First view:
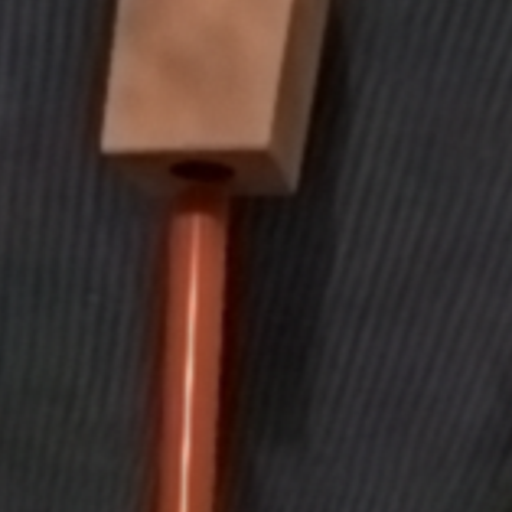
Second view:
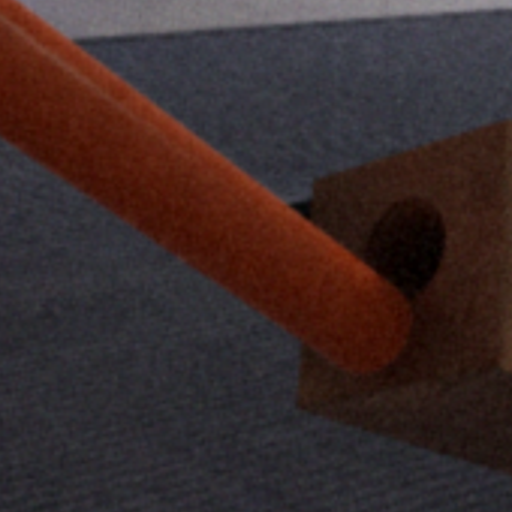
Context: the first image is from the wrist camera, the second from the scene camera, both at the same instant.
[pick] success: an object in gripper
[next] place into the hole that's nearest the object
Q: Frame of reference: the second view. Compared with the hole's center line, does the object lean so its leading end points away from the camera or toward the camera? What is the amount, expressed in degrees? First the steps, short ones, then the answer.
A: If it were straight, the object would be seen about 47° from end-on
It's seen about 43° from end-on
Its tail end leans 47 - 43 = 4° toward the camera, so its leading end points away from the camera
Final answer: 4° away
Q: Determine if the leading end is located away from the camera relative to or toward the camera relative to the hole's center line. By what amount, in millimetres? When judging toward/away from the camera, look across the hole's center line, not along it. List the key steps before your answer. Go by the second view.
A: The second view: leading end at (372, 330), hole at (403, 250)
The first view: leading end at (200, 196), hole at (201, 171)
Let g be the gap along the axis, d the offset away from the second view's camera, and s the offset downward in the second view
s ≈ 7.2 mm
In the second view it looks -0.1 mm out along the axis: 0.73 g + 0.68 d - 0.02 s = -0.1
In the first view it looks 0.3 mm across the axis (right is positive): -0.99 d - 0.15 s = 0.3
Solving: g = 1.4 mm, d = -1.4 mm
Final answer: 1.4 mm toward
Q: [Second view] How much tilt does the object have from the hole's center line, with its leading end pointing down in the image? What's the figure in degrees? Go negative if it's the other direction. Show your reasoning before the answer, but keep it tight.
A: Leading end at (372, 330)
30 mm back along its center line: (137, 161)
If it were straight, that would be at (84, 226)
The difference has a component of 79.3 px up in the image
At about 14.05 px/mm, that's 79.3 / 14.05 = 5.6 mm
Its tail end leans asin(5.6 / 30) = 11° that way, so its leading end points down in the image
Final answer: +11
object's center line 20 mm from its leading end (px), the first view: (193, 337)
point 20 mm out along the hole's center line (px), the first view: (178, 325)
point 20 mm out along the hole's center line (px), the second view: (227, 177)
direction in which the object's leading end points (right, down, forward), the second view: [0.56, 0.48, 0.68]
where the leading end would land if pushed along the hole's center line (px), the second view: (383, 334)
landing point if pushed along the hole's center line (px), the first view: (201, 185)
